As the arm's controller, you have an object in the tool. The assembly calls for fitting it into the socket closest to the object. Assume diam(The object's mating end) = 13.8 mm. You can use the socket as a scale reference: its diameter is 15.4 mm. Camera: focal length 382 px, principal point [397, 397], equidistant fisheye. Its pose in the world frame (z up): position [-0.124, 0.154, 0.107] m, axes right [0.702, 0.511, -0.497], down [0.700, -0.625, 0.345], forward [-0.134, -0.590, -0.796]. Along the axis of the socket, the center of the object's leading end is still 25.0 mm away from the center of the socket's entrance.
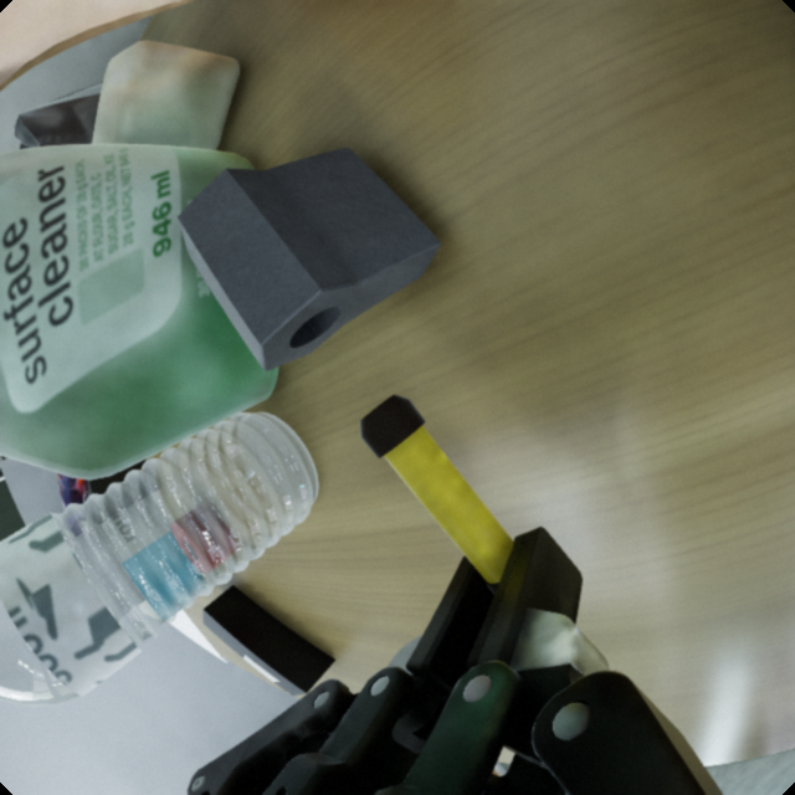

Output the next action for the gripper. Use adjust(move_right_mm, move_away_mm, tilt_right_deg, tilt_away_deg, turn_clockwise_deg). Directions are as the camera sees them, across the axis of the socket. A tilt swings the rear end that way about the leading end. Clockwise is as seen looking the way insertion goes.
adjust(-0.1, 4.0, -1, 0, 0)

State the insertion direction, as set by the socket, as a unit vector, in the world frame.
[-0.99, 0.16, 0.00]

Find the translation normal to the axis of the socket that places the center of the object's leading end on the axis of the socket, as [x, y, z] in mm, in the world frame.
[-0.4, -2.6, -3.0]

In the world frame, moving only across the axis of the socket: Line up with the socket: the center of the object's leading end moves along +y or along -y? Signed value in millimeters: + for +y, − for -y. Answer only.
-2.6

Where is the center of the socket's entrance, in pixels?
[315, 327]

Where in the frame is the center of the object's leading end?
[377, 408]

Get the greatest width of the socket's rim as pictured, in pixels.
63

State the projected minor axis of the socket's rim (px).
19

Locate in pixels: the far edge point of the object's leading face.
[377, 408]

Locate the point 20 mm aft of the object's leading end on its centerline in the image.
[431, 476]

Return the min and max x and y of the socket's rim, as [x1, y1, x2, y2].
[289, 306, 341, 347]

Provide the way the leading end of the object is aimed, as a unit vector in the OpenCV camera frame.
[-0.62, -0.78, 0.03]

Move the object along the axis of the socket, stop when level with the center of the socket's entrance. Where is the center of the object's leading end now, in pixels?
[312, 323]

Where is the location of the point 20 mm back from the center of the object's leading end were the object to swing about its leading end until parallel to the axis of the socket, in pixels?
[431, 477]
